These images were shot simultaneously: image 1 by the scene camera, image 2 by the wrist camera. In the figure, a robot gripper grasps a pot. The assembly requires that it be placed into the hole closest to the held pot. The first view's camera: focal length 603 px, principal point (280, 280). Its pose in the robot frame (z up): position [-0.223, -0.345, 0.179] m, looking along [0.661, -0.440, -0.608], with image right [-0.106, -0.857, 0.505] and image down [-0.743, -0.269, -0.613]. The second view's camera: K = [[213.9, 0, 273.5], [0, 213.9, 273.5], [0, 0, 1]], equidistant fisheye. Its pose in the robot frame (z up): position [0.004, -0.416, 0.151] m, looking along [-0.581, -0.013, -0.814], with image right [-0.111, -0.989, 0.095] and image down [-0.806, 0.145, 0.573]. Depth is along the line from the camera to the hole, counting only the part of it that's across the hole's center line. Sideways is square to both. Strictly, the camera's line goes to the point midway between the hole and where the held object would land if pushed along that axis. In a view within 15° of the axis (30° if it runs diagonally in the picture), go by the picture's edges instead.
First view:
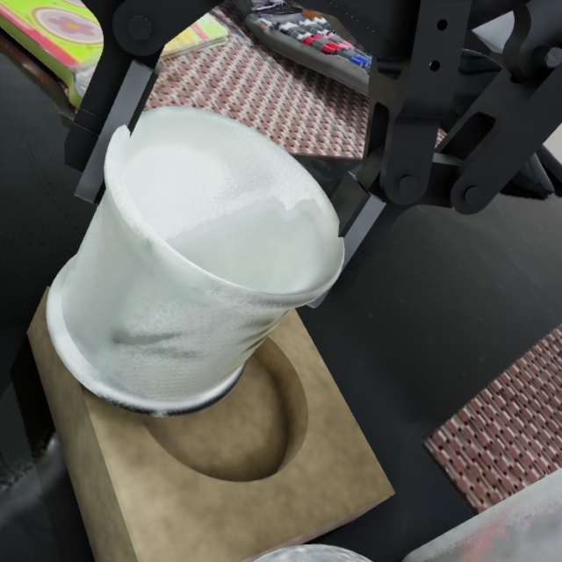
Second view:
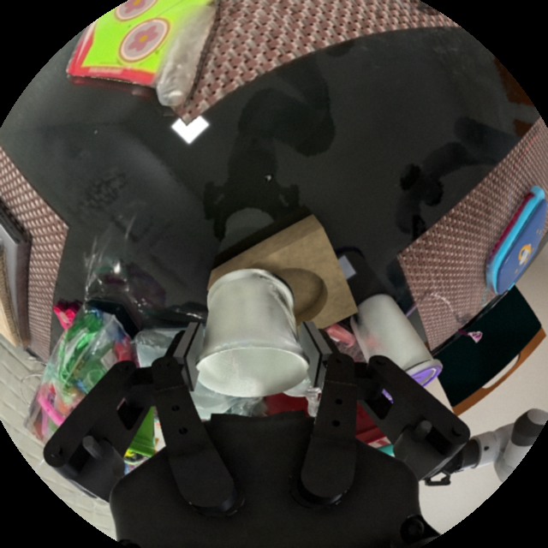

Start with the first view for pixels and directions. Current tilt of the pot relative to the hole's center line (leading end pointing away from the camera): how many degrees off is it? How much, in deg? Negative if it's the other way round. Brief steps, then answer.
If it were straight, the pot would be seen about 42° from end-on
It's seen about 40° from end-on
Its rear end leans 42 - 40 = 2° nearer to the camera, so its leading end points further from the camera
Final answer: +2
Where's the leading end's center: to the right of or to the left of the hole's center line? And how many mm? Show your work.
Leading end at (152, 326), hole at (224, 386)
Gap along the axis ≈ 7.1 mm
Pushed straight in, it lands at (143, 339)
Its miss has a component of 92.8 px to the left
Scale that way ≈ 3.05 px/mm
Offset = 92.8 / 3.05 = 30.4 mm
Final answer: Left, 30.4 mm
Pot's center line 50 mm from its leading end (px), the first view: (220, 223)
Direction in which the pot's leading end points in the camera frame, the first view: [-0.50, 0.59, 0.63]
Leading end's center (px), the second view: (250, 302)
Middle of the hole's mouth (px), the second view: (288, 301)
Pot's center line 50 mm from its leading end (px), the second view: (251, 361)
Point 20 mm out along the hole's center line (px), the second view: (292, 320)
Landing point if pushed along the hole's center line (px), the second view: (250, 296)
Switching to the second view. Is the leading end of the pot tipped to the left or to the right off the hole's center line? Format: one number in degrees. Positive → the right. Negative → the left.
+1
